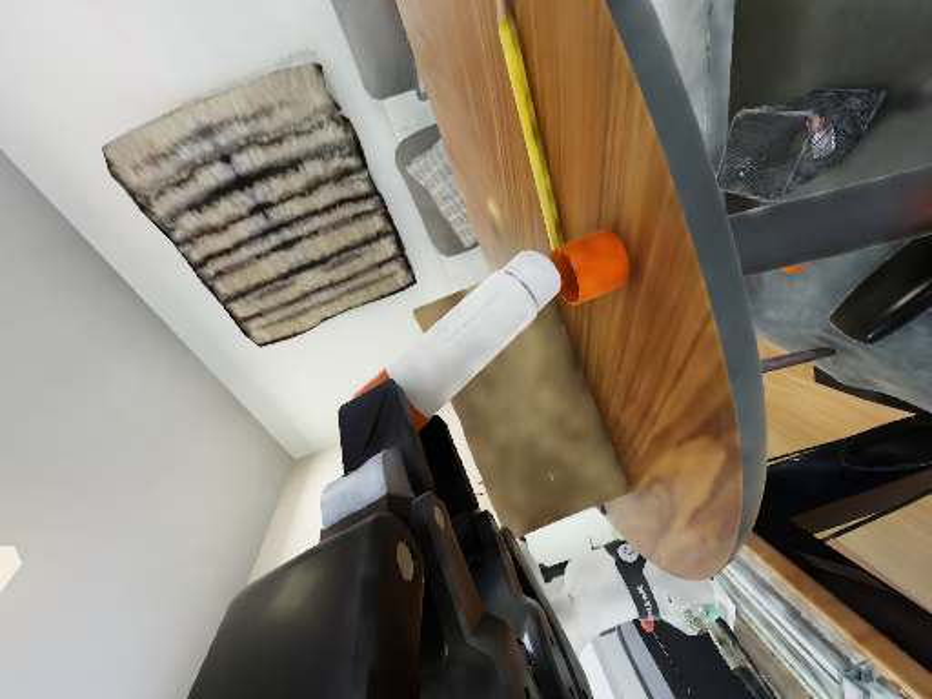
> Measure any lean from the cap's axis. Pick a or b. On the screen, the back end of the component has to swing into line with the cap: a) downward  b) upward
b

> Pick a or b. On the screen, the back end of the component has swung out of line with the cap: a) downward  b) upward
a

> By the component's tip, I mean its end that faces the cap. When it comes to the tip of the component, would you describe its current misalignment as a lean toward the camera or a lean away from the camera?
Away

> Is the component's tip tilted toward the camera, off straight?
No.

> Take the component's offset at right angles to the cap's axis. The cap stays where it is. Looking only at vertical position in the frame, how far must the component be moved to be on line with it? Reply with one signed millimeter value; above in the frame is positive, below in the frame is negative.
-6.7 mm

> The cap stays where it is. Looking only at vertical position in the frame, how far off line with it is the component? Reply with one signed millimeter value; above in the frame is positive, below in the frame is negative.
+6.7 mm

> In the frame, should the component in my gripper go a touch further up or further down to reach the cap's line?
down
